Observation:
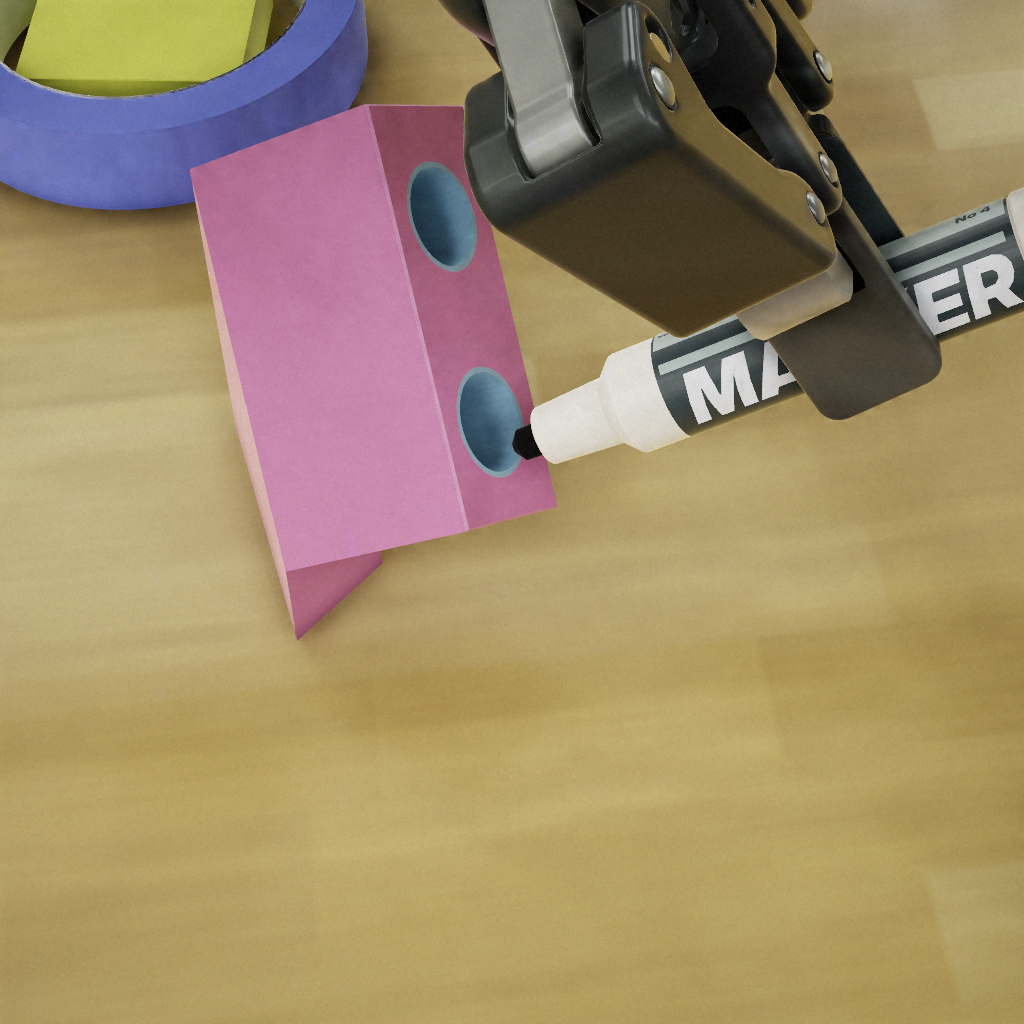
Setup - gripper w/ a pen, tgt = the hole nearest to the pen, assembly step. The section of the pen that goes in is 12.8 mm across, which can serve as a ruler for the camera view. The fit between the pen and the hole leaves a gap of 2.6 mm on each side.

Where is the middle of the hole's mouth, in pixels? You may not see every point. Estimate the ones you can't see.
[491, 421]

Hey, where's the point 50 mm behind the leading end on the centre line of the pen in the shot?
[776, 347]

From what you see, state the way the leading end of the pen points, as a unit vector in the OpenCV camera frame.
[-0.87, 0.32, 0.37]

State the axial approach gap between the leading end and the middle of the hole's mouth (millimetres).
4.7 mm

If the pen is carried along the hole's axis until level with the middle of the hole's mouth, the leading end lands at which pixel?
[494, 452]

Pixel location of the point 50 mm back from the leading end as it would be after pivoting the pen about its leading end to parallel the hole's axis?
[762, 386]

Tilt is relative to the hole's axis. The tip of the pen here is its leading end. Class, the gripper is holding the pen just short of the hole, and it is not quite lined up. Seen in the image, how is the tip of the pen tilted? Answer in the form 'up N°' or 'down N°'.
down 7°

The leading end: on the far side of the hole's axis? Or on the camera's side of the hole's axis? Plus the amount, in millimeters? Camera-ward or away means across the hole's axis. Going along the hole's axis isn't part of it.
camera's side, 1.5 mm

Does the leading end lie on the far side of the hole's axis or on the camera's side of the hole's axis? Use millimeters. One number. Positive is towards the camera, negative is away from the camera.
1.5

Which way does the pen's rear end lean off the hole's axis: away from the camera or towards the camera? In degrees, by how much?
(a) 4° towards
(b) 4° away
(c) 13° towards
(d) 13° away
d

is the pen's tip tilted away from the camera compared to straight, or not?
no

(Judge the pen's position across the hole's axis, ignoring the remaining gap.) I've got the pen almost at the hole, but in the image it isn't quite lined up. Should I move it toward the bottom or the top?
top

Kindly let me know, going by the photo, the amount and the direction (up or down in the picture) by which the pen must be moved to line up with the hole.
Up, 5.4 mm

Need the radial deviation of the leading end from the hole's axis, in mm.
5.6 mm
